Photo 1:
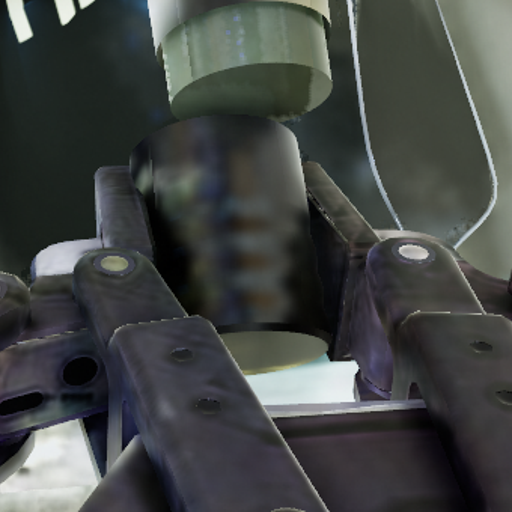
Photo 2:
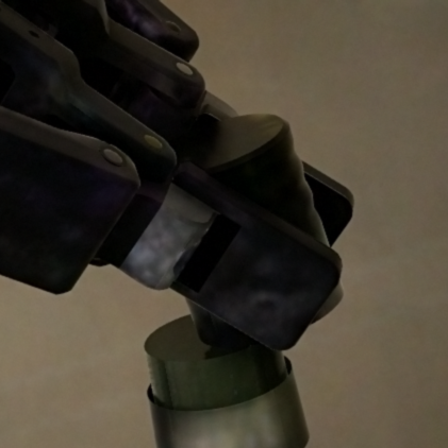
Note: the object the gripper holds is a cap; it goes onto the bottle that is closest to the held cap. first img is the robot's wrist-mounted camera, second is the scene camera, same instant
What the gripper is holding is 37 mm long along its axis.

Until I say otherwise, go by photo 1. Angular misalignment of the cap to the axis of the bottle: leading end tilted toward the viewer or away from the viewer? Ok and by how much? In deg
Away, 7°

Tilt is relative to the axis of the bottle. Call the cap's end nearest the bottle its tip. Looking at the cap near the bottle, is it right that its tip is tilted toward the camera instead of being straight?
No

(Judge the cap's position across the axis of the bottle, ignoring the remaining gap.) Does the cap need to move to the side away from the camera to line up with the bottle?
No

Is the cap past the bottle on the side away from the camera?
Yes

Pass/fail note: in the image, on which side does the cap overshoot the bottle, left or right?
Left

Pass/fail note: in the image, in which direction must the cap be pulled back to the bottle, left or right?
Right
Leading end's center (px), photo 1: (212, 156)
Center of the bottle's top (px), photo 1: (250, 99)
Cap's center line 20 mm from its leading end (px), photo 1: (225, 257)
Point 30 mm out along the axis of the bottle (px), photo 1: (274, 269)
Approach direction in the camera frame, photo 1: [-0.05, -0.93, 0.37]
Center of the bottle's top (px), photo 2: (209, 333)
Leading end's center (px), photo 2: (270, 311)
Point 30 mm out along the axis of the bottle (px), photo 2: (180, 197)
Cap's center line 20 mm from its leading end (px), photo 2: (240, 223)
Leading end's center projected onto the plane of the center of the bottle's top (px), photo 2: (275, 333)
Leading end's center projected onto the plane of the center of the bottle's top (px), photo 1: (209, 132)
